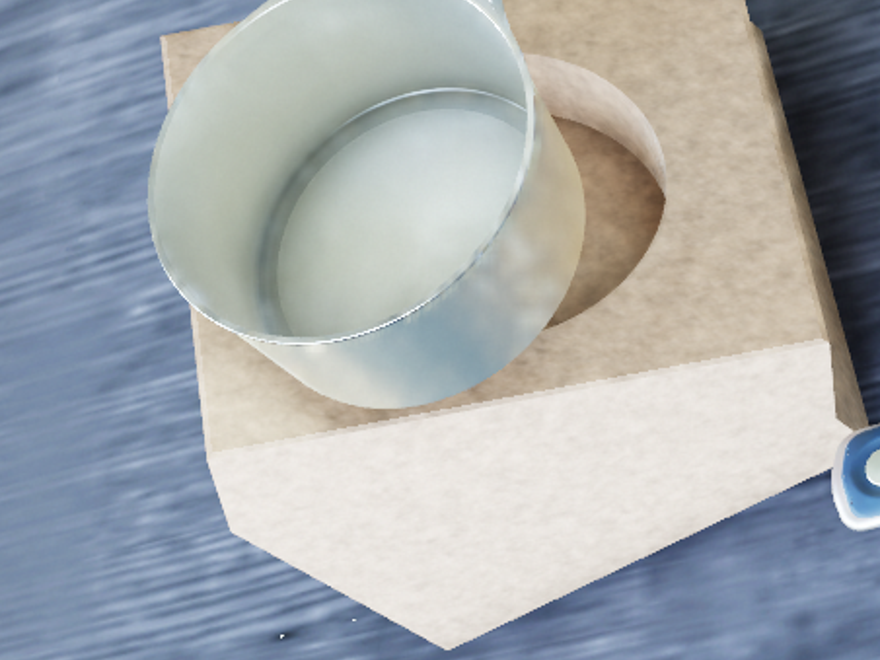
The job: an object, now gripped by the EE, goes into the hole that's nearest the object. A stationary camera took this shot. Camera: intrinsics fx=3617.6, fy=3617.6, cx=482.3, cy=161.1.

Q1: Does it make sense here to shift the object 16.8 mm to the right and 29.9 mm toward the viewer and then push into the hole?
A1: No. That move goes the wrong way. Tilt the object's rear end 16 degrees to the right and 6 degrees away from the viewer, pivoting on its leading end. Shift the object 16.8 mm to the right and 29.9 mm away from the viewer. Then slide it straight in.
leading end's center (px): (419, 246)
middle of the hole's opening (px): (484, 193)
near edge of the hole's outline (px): (517, 337)
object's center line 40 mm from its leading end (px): (346, 163)
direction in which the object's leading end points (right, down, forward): [0.36, 0.45, 0.81]
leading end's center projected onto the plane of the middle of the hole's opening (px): (434, 312)
